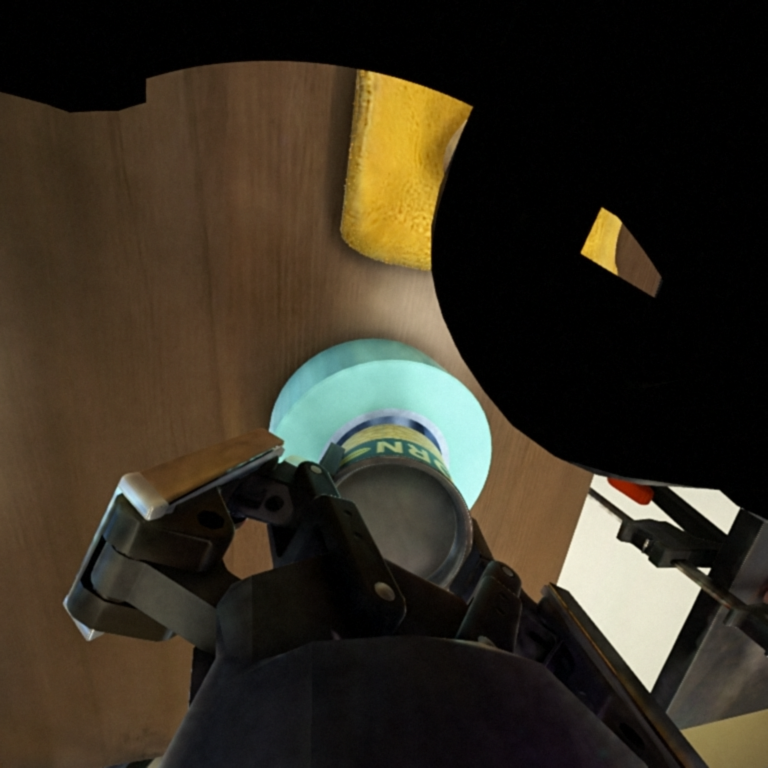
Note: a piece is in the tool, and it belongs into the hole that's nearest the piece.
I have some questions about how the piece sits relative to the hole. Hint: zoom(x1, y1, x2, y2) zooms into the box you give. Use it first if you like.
zoom(240, 360, 490, 610)
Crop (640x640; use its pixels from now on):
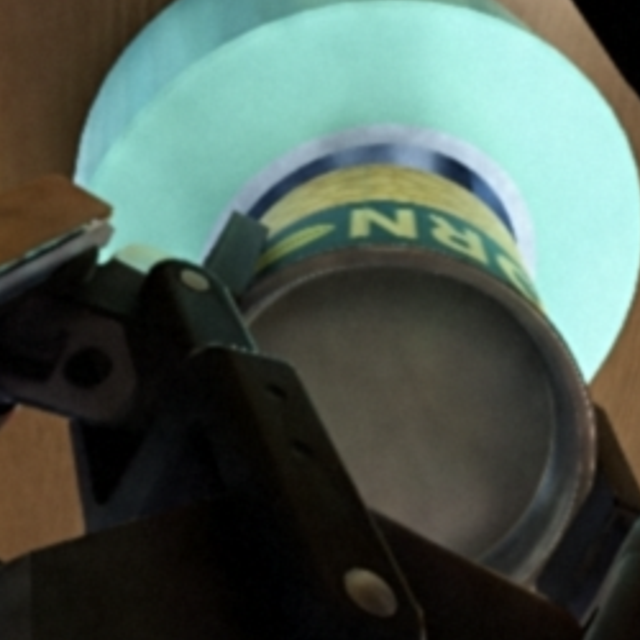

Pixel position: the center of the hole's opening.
(371, 285)

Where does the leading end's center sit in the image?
(380, 311)

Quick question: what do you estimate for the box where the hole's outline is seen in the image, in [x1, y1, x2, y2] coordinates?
[215, 143, 517, 413]

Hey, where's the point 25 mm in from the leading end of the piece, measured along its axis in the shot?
(380, 364)

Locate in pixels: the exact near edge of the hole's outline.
(319, 157)

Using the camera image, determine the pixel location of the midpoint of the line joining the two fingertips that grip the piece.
(393, 340)

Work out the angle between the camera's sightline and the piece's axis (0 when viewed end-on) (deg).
22

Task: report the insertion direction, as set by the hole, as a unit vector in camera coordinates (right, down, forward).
[-0.22, -0.33, 0.92]

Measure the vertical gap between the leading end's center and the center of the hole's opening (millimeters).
9.7

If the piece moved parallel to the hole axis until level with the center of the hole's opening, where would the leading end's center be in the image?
(369, 286)

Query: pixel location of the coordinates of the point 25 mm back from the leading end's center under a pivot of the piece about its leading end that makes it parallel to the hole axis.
(411, 387)

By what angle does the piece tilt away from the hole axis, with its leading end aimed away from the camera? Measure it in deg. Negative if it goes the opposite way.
16

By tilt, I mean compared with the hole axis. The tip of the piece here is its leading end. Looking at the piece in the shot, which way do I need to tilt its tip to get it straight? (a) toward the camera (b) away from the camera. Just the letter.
a

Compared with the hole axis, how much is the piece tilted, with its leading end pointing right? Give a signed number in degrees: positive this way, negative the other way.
8

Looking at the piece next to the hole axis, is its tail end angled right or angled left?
left
